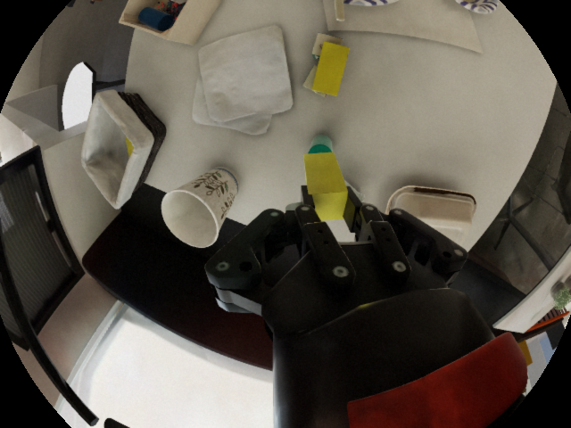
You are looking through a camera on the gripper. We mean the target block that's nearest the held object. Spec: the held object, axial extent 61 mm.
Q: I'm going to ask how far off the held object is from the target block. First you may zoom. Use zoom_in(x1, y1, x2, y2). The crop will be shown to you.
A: zoom_in(250, 100, 360, 210)
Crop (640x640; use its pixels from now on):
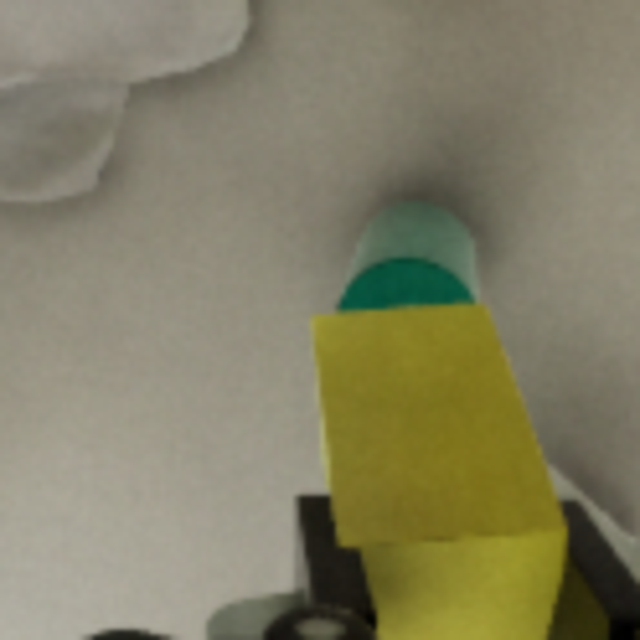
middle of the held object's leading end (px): (401, 381)
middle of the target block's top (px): (407, 328)
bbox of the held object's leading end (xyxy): [309, 300, 486, 458]
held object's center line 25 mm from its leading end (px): (420, 466)
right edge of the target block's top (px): (480, 338)
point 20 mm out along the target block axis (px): (403, 360)
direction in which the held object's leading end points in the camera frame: [0.01, -0.70, 0.71]

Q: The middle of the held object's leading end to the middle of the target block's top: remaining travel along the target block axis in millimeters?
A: Can't tell exactly from this far: probably 12 to 37 mm. A closer look would help.
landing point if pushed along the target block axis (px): (407, 329)
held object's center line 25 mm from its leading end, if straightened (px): (395, 435)
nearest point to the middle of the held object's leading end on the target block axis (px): (401, 380)

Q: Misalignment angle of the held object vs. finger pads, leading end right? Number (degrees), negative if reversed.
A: 1

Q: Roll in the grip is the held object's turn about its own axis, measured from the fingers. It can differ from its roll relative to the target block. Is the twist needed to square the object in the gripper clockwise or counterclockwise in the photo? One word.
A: clockwise

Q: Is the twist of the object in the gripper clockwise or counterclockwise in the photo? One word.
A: counterclockwise

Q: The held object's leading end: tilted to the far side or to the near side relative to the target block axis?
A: near side

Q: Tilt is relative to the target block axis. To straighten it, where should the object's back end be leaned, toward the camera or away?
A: It should be leaned toward the camera.

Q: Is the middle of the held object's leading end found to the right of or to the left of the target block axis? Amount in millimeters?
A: 0.1 mm right

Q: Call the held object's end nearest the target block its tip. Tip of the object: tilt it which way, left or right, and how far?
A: 10° to the right

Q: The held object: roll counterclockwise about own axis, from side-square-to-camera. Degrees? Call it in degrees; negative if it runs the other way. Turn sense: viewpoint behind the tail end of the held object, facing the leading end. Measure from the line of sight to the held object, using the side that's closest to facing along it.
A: -9
